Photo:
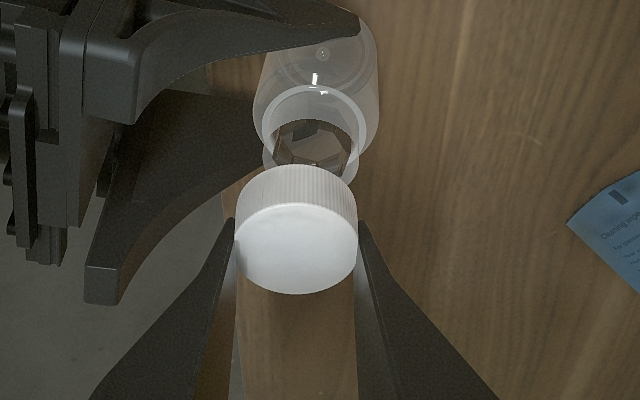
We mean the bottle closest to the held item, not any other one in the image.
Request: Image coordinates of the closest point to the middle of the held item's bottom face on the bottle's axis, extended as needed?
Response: (306, 199)
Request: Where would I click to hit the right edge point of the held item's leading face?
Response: (355, 215)
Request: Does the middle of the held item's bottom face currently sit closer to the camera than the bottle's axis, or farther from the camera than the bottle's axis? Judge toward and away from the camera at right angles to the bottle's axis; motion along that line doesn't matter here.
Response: farther
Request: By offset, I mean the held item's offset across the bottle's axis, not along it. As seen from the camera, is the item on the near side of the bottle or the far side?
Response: far
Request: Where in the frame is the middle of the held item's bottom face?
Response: (296, 211)
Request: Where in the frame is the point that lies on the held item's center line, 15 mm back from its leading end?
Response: (296, 245)
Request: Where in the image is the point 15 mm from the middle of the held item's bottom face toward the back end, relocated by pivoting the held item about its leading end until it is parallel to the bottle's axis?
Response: (292, 245)
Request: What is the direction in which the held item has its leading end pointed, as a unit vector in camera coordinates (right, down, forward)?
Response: [-0.02, -0.64, 0.77]
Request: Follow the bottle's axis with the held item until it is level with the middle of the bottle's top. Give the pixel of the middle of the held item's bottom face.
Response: (301, 168)
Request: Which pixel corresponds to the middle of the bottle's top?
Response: (311, 155)
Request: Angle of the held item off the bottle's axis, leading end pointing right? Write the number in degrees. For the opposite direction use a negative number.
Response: -4
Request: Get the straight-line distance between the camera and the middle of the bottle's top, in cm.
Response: 20.7 cm
